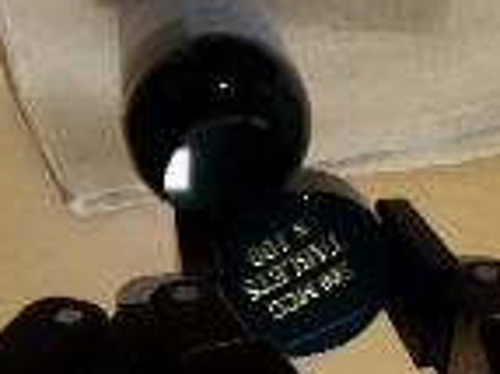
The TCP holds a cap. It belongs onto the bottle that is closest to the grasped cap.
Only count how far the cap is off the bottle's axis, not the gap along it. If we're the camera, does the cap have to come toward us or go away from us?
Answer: toward us

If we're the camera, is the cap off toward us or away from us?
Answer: away from us

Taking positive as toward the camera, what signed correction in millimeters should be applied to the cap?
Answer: +11.9 mm

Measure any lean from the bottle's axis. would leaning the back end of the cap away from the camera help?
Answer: yes

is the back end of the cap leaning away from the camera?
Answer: no

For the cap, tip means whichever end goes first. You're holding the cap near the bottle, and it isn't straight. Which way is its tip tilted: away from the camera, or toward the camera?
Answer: away

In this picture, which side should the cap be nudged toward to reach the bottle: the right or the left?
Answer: It should be nudged toward the left.

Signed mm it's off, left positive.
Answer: -9.1 mm
